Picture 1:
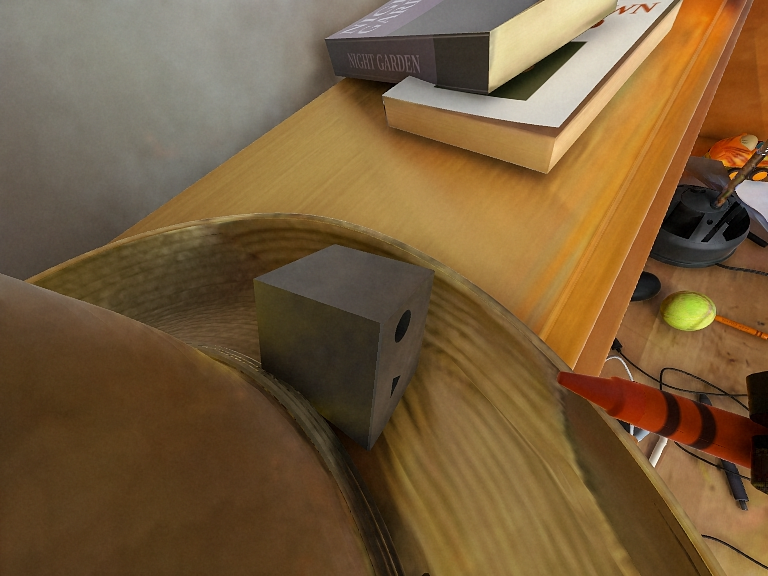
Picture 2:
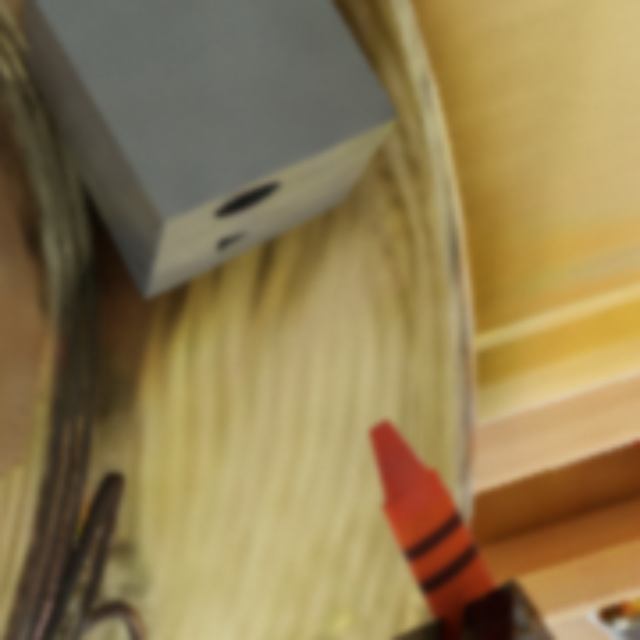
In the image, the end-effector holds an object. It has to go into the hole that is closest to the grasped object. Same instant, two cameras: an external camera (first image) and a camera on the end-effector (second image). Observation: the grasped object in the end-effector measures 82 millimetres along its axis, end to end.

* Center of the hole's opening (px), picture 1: [403, 326]
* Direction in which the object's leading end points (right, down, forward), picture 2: [-0.46, -0.88, 0.11]
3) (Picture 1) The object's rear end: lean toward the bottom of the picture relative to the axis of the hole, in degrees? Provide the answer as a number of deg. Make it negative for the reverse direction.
1
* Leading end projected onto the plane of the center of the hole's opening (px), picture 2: [247, 199]
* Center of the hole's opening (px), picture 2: [248, 199]
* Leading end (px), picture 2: [377, 422]
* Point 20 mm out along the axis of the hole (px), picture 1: [484, 353]
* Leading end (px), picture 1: [557, 376]
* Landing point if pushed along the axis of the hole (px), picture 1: [403, 324]
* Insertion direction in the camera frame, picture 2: [-0.51, -0.86, 0.03]
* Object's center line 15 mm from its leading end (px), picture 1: [646, 407]
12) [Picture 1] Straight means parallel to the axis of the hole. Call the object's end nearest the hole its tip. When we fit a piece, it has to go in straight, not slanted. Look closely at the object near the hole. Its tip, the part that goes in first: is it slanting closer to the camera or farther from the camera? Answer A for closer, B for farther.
B
